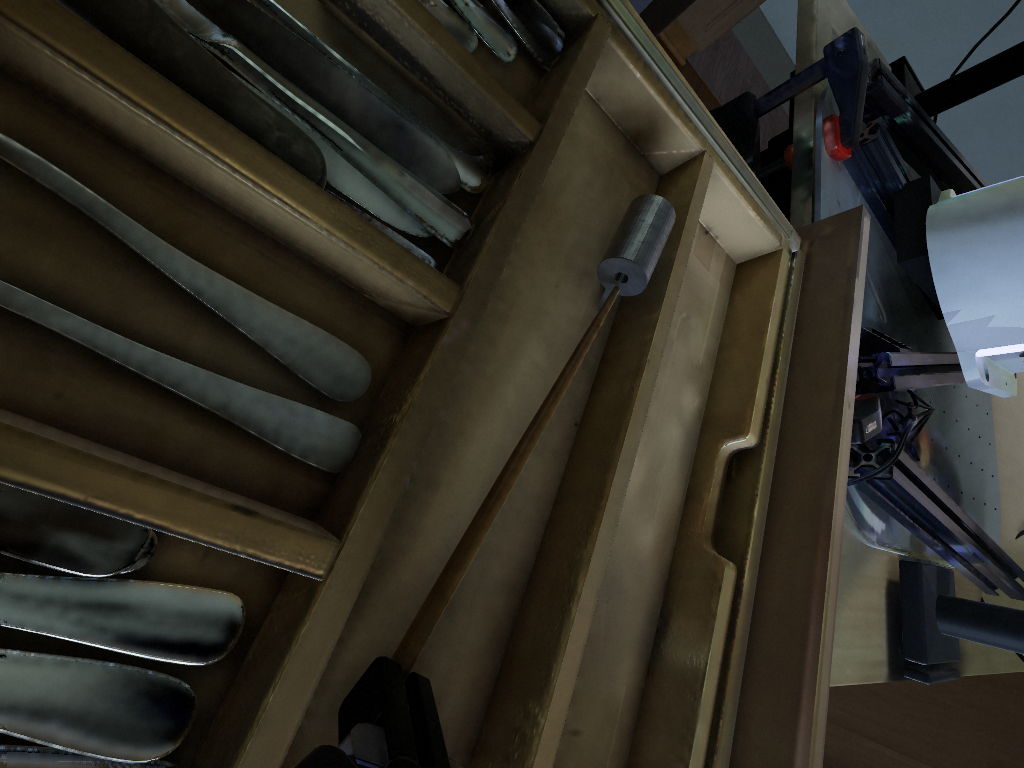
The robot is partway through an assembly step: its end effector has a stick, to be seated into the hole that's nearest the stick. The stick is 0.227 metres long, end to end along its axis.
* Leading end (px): [617, 287]
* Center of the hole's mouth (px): [621, 277]
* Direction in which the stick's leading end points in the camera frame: [0.48, -0.77, 0.42]
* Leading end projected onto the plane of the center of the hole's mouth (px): [619, 282]
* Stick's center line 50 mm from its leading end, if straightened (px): [579, 366]
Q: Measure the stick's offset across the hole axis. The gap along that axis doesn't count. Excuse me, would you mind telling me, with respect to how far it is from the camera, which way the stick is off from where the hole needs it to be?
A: Too far from the camera
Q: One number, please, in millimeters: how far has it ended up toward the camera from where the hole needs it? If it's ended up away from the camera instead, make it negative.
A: -4 mm
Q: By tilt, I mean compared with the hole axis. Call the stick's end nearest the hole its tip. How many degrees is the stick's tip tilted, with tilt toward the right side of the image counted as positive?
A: 3°
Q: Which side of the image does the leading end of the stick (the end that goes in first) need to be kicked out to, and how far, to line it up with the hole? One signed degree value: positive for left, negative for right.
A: 3°
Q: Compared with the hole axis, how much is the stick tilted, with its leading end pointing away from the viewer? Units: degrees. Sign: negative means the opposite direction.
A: 1
